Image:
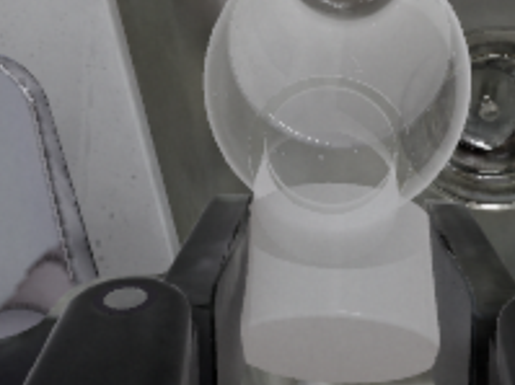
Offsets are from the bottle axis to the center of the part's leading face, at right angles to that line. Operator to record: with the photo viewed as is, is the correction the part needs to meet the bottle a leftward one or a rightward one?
Leftward

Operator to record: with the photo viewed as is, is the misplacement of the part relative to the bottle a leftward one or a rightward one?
Rightward

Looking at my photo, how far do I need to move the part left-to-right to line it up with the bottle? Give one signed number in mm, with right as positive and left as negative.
-2 mm

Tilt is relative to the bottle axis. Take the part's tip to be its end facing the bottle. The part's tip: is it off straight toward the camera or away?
Toward, by 34°.

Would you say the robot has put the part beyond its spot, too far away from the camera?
No

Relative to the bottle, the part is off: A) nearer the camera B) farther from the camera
A
